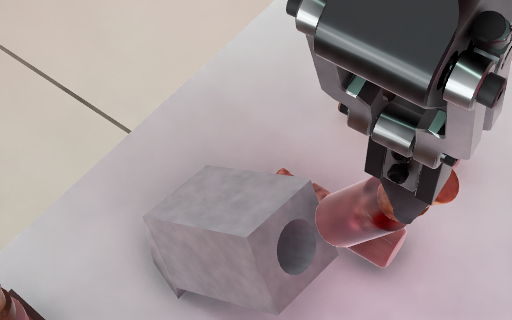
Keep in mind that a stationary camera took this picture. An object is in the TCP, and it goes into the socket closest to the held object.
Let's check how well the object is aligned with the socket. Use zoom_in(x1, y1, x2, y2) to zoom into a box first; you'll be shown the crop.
zoom_in(220, 70, 470, 320)
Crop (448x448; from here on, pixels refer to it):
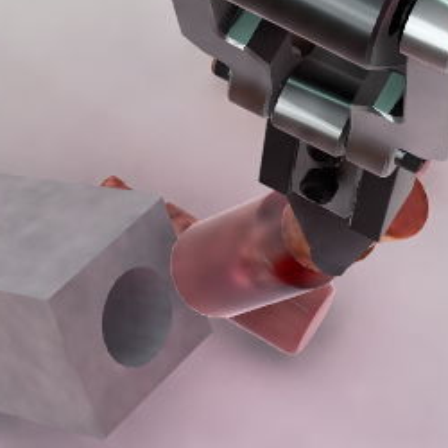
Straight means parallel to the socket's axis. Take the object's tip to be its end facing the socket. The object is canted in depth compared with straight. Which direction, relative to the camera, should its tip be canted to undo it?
Toward the camera
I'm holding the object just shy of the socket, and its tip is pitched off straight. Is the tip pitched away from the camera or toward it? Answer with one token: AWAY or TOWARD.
AWAY
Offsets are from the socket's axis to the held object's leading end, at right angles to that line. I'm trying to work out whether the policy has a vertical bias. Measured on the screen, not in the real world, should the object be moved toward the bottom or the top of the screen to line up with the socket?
Bottom
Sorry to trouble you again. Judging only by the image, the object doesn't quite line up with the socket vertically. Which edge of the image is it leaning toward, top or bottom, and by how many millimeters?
Top, 11.3 mm
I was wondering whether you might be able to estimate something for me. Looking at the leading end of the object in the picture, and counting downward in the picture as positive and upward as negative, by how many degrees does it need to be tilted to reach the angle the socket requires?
-16°
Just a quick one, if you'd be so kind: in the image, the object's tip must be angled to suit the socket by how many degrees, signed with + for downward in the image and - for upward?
-16°
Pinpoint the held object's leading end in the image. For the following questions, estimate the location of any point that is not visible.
(209, 271)
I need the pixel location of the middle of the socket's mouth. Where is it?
(137, 317)
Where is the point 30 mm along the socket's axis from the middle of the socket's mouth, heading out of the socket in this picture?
(255, 340)
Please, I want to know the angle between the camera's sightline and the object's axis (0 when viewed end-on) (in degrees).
33°
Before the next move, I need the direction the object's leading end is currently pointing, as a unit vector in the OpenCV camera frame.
[-0.43, 0.26, 0.87]
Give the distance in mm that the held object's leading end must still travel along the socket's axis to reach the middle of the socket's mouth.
16.0 mm
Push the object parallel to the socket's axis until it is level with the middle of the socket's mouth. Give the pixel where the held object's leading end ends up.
(148, 260)
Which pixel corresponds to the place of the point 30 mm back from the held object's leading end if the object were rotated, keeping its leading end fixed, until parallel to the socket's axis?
(336, 292)
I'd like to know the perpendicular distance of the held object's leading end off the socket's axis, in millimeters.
11.3 mm
